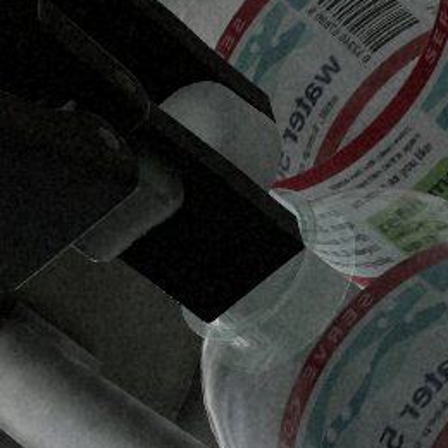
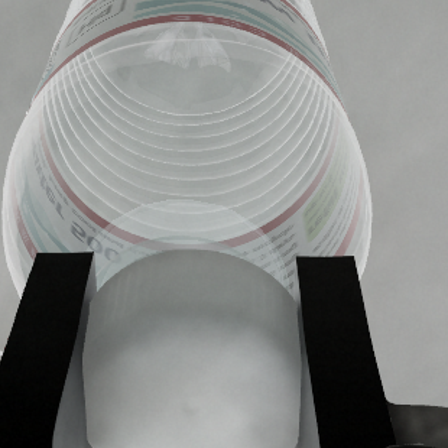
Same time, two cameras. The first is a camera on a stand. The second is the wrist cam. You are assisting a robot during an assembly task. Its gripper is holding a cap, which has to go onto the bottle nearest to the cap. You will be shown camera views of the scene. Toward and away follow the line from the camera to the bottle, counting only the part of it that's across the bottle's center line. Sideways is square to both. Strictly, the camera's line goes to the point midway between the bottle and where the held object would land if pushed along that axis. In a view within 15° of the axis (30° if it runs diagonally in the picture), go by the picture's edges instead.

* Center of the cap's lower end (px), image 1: (217, 187)
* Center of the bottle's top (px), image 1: (245, 261)
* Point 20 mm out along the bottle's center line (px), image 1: (164, 198)
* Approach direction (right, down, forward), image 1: [0.65, 0.50, 0.57]
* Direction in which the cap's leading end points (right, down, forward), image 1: [0.68, 0.49, 0.54]
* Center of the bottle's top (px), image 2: (180, 330)
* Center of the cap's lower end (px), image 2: (193, 347)
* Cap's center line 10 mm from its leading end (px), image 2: (191, 399)
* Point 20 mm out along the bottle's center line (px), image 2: (178, 418)
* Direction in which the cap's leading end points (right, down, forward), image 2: [0.05, -0.46, 0.88]
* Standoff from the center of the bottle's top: 16.8 mm
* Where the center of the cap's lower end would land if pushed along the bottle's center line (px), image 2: (193, 279)
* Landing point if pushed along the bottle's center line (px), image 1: (284, 240)

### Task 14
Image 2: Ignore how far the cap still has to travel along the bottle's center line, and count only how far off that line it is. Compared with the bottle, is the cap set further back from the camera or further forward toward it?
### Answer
Further forward

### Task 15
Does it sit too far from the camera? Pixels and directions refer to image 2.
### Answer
No.

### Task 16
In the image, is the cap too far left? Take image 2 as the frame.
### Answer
No

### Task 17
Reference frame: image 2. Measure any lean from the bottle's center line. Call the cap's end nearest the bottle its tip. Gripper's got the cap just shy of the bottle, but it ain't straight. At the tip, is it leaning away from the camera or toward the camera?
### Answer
Toward

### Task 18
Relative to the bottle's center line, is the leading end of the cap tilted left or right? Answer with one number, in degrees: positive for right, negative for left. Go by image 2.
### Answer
1
